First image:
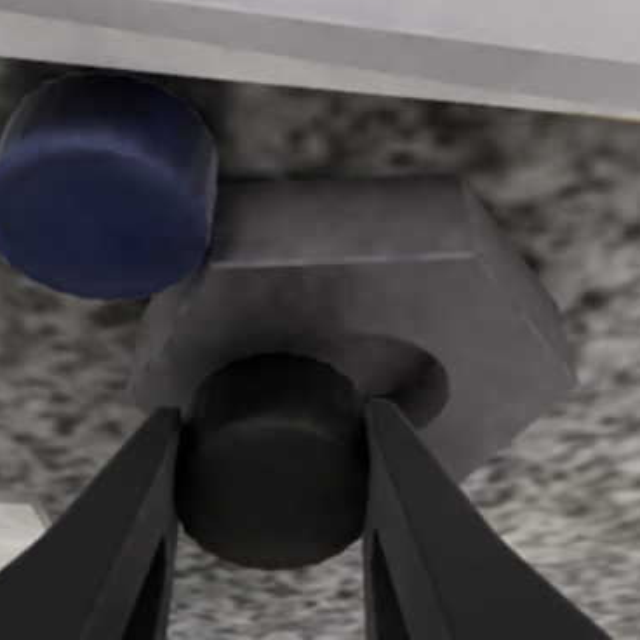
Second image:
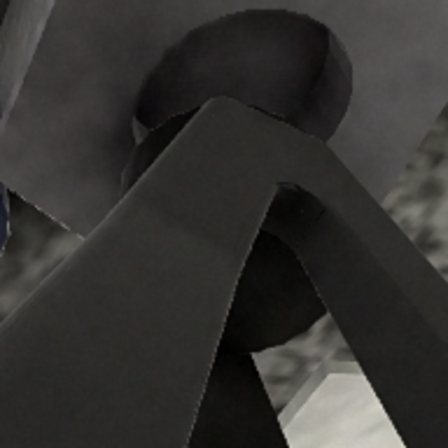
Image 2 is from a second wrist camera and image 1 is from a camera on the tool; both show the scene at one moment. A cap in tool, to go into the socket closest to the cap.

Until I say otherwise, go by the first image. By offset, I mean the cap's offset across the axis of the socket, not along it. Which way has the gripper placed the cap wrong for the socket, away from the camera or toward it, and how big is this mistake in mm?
Away from the camera, 1 mm.
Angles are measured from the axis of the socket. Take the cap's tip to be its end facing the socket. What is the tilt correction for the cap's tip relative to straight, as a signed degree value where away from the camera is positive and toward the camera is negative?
-15.6°
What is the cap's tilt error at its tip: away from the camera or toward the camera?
The tip is off by 15.6° away from the camera.
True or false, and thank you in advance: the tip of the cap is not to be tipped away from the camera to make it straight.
True
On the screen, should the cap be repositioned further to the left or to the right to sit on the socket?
It should be repositioned further to the right.
